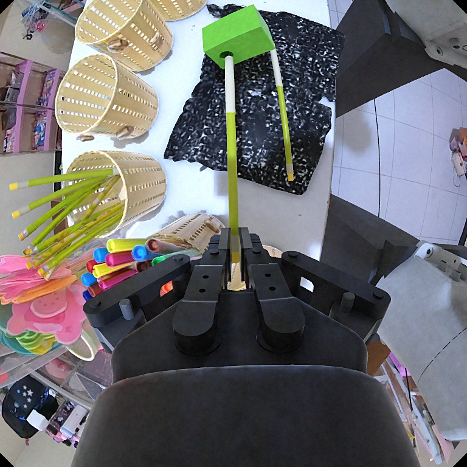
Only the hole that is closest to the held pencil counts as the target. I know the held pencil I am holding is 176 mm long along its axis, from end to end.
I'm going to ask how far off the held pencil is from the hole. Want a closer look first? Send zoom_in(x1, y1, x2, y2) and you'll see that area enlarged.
zoom_in(200, 10, 300, 110)
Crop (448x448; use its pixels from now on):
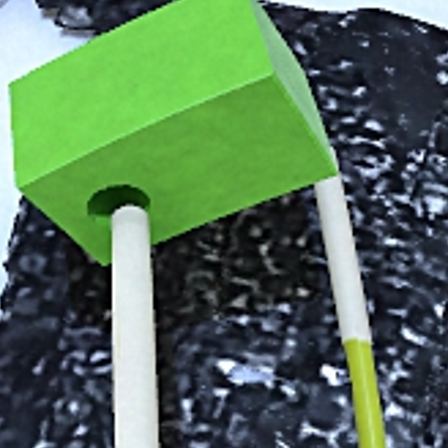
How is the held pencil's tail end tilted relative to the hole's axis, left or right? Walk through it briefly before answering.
Leading end at (129, 213)
50 mm back along its center line: (135, 405)
If it were straight, that would be at (157, 399)
The difference has a component of 22.6 px left
At about 5.7 px/mm, that's 22.6 / 5.7 = 4.0 mm
Its tail end leans asin(4.0 / 50) = 5° that way, so its leading end points right
Answer: left
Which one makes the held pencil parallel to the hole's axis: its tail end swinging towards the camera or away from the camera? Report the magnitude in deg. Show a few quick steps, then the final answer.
Leading end at (129, 213)
50 mm back along its center line: (135, 405)
If it were straight, that would be at (157, 399)
The difference has a component of 4.3 px away from the camera
At about 3.05 px/mm, that's 4.3 / 3.05 = 1.4 mm
Its tail end leans asin(1.4 / 50) = 2° that way, so its leading end points towards the camera
Answer: towards, 2 deg
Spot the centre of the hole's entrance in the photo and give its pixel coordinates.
(118, 206)
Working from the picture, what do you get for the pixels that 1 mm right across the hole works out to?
5.1
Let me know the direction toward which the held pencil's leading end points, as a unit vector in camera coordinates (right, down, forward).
[-0.03, -1.00, -0.03]
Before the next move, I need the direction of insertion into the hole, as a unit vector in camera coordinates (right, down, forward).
[-0.11, -0.99, 0.01]
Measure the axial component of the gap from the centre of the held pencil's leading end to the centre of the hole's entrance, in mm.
2.6 mm
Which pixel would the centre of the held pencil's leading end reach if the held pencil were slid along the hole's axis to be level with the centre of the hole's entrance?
(128, 205)
